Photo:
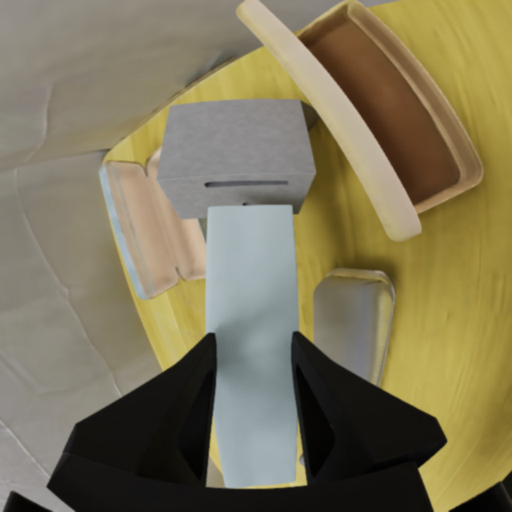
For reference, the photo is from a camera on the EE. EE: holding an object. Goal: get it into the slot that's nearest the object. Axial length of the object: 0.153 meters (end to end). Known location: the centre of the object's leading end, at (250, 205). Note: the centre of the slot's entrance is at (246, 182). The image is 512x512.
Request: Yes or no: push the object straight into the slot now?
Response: No. Swing the object's rear end 5 deg nearer to the camera, pivoting on its leading end. Shift the object 2 mm to the left. Then push it straight in.
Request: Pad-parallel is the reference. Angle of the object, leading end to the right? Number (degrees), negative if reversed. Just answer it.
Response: -1
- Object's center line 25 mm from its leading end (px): (252, 255)
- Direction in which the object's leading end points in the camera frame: [-0.03, -0.99, 0.17]
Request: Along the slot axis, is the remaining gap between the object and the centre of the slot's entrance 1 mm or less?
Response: No
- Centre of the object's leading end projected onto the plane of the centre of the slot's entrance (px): (249, 182)
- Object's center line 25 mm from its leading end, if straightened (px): (253, 254)
